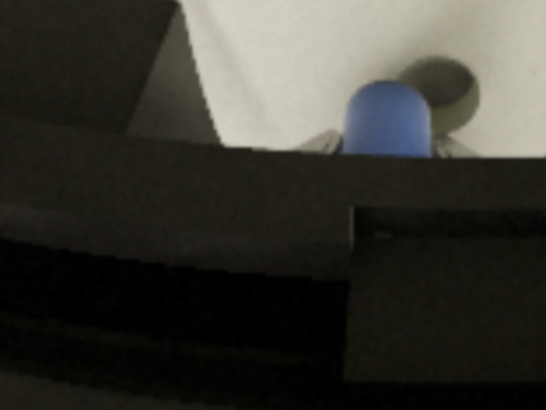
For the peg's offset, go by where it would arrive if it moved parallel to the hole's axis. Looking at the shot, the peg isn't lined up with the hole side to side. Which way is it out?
Left
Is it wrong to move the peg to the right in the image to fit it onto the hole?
No
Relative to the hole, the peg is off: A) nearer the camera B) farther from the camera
B
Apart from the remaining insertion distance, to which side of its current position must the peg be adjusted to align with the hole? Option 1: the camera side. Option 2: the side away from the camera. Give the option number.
1
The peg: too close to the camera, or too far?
Too far
